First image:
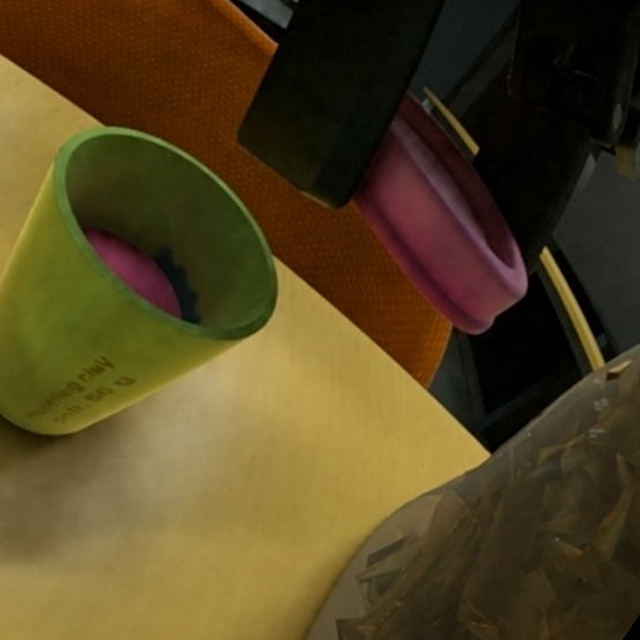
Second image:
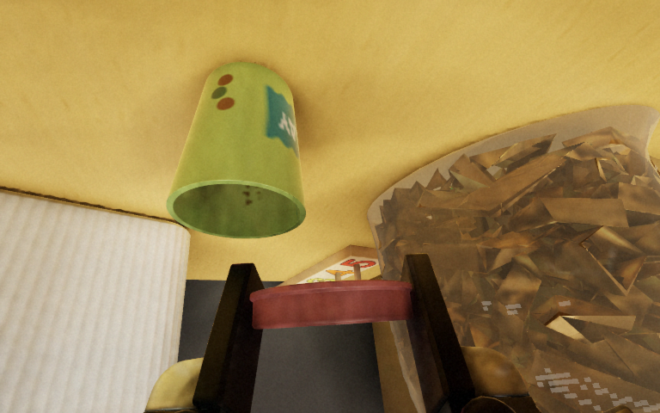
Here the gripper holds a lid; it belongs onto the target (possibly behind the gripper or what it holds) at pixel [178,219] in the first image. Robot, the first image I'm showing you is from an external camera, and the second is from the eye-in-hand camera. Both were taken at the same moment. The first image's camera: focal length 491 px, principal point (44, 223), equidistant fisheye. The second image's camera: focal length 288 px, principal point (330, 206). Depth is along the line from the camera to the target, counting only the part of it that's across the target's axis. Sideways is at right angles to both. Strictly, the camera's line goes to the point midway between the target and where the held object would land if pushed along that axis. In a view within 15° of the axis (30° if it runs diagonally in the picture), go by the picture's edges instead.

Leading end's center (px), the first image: (409, 198)
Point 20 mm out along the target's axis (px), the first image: (253, 130)
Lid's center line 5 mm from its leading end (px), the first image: (431, 179)
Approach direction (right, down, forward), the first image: [-0.40, 0.63, 0.67]
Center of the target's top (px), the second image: (240, 215)
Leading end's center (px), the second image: (331, 291)
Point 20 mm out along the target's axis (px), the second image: (235, 274)
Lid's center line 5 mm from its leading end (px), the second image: (332, 308)
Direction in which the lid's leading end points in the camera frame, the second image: [-0.06, -0.93, 0.37]
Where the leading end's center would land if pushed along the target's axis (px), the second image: (326, 214)
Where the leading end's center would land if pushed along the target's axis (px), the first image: (304, 292)
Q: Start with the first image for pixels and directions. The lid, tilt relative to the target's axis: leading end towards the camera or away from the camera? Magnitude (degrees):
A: 4° away
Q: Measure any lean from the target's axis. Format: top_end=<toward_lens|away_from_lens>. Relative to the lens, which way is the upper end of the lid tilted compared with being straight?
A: top_end=toward_lens
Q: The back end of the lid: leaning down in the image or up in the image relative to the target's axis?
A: Down
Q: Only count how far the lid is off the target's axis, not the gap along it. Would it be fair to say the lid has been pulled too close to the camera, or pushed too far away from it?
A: pushed
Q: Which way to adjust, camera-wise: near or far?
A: Near.
